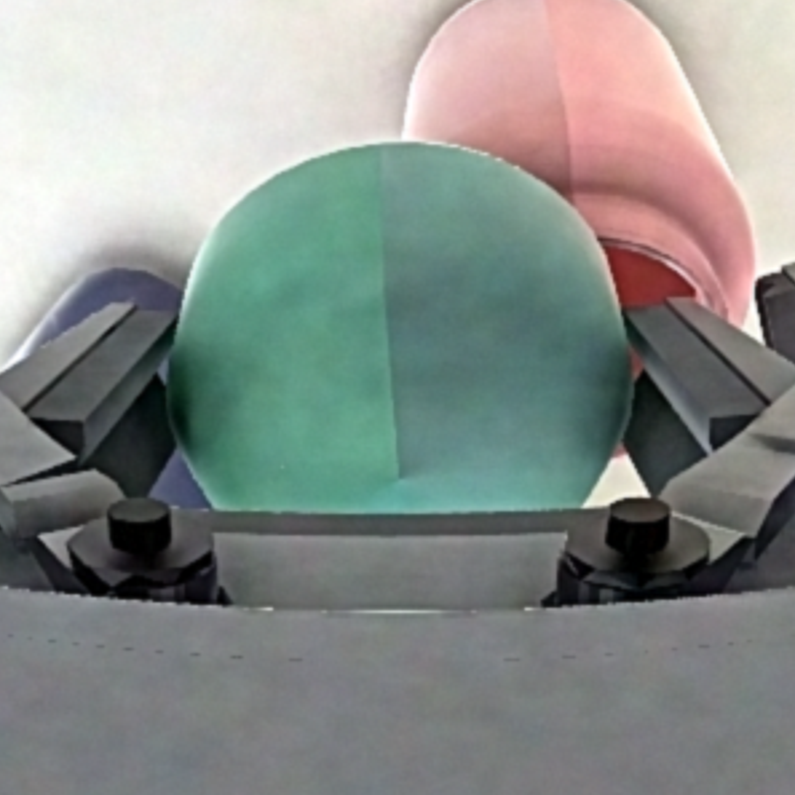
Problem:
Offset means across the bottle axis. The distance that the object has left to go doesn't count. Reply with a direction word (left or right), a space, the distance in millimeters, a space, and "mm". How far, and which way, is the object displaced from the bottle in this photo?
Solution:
left 32 mm

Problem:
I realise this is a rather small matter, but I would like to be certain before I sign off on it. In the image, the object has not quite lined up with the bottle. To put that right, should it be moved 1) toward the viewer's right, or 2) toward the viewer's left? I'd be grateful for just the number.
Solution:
1

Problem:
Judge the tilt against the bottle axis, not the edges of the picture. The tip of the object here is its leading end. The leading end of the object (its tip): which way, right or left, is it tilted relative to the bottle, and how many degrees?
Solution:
Left, 4°

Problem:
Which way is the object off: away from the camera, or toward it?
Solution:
toward

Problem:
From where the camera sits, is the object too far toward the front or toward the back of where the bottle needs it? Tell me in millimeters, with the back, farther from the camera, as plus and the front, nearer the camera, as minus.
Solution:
-14 mm

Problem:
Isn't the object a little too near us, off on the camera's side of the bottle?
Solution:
Yes
